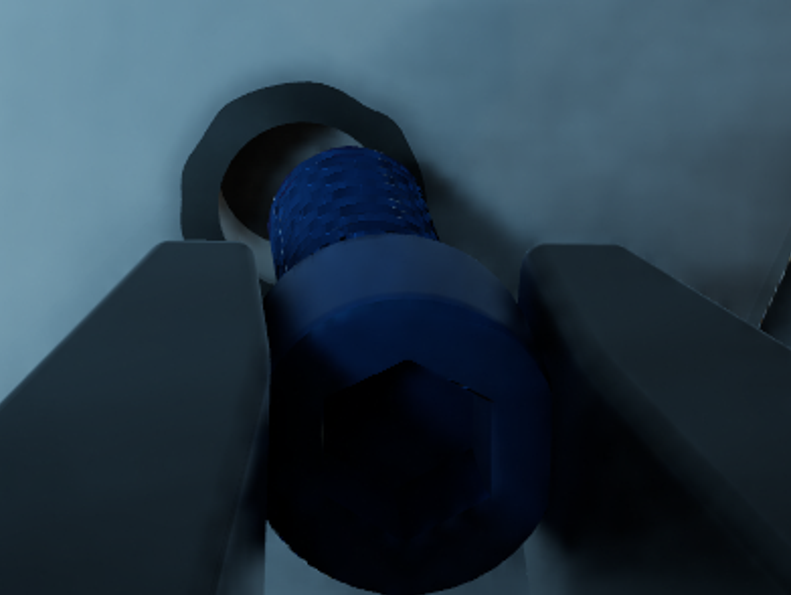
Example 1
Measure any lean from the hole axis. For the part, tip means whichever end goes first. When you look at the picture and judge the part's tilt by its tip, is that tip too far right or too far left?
The tip is too far left.
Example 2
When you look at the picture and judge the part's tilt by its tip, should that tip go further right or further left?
The tip should go further right.
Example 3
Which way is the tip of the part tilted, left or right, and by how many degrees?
Left, 2 degrees
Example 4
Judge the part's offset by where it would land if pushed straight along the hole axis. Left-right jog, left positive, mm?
2 mm
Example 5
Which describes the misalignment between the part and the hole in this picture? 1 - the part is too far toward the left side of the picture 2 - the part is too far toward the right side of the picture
2
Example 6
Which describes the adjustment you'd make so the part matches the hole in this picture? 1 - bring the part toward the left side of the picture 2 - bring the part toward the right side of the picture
1
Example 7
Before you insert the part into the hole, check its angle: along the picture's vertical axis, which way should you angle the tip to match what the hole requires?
Down
